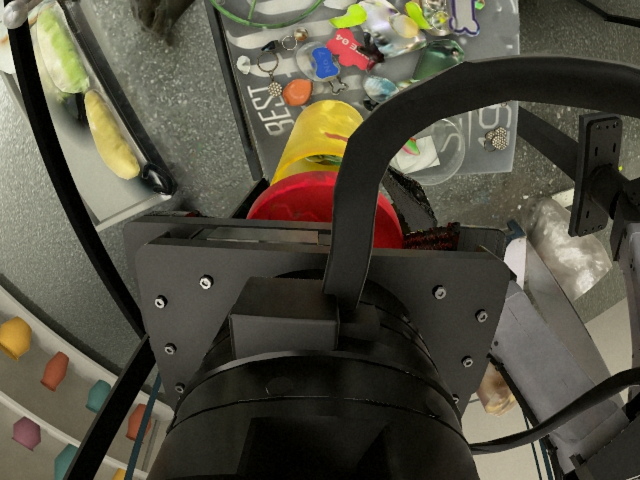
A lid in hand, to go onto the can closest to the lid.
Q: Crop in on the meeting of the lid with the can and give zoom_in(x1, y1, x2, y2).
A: zoom_in(190, 80, 460, 350)
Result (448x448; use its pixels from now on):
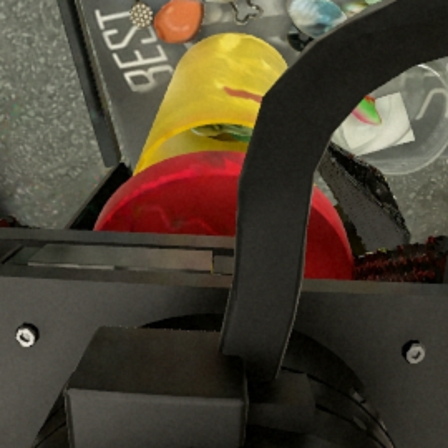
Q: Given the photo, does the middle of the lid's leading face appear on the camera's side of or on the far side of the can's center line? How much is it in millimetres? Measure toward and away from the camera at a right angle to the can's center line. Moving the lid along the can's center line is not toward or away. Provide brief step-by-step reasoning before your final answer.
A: Leading end at (219, 269), can at (222, 207)
Gap along the axis ≈ 57.7 mm
Pushed straight on, it lands at (223, 186)
Its miss has a component of 21.1 px towards the camera
Scale that way ≈ 2.01 px/mm
Offset = 21.1 / 2.01 = 10.5 mm
Answer: camera's side, 10.5 mm
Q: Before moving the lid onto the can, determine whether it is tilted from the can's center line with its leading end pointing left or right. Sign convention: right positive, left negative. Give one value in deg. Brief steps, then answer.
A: Leading end at (219, 269)
10 mm back along its center line: (218, 288)
If it were straight, that would be at (218, 289)
The difference has a component of 0.3 px right
At about 3.12 px/mm, that's 0.3 / 3.12 = 0.1 mm
Its back end leans asin(0.1 / 10) = 1° that way, so its leading end points left
Answer: -1
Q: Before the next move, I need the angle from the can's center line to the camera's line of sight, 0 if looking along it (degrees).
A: 31 degrees
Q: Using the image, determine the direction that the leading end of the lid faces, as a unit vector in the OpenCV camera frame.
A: [0.03, -0.60, 0.80]
